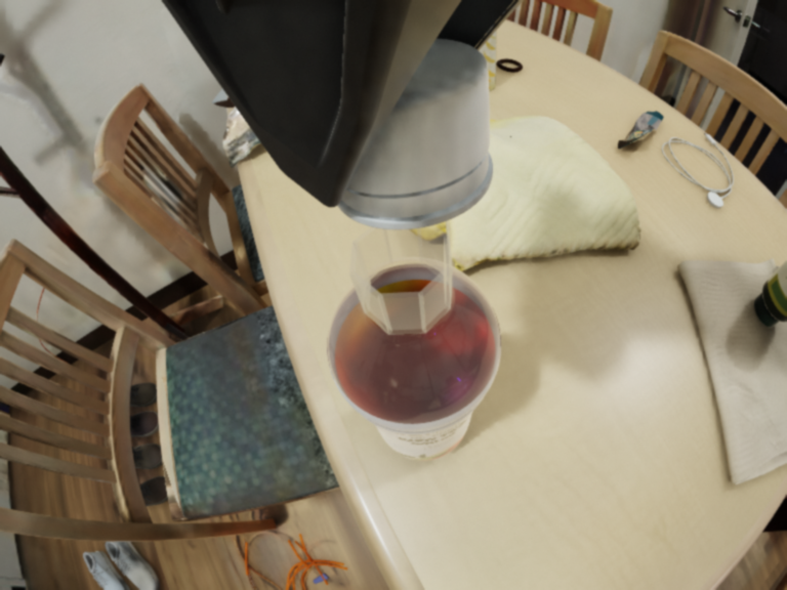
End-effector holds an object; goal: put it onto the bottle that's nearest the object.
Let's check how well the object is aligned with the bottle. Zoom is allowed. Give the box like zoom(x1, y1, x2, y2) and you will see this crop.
zoom(230, 50, 570, 390)
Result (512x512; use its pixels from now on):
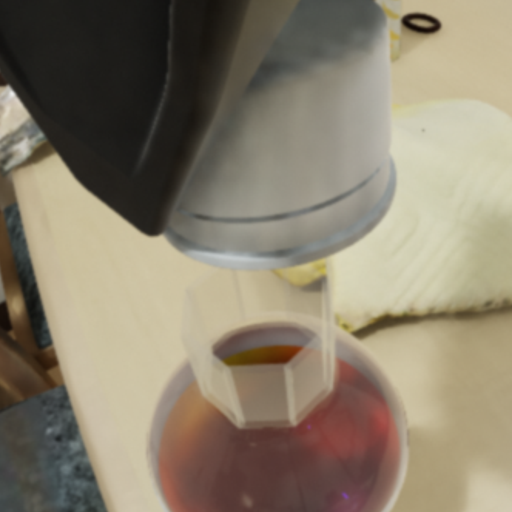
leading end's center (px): (273, 185)
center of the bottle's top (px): (256, 306)
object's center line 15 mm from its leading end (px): (253, 84)
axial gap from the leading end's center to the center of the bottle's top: 22 mm
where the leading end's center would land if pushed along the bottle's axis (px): (284, 289)
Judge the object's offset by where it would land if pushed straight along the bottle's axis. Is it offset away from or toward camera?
Away
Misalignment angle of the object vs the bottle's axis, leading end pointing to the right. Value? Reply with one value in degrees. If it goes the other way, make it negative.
3.4
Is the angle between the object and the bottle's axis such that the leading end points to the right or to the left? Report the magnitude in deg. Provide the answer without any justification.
right, 3.4 deg
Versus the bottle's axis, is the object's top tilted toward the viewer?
no
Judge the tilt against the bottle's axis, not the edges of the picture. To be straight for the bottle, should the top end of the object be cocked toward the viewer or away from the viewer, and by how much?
Toward the viewer, 3.0°
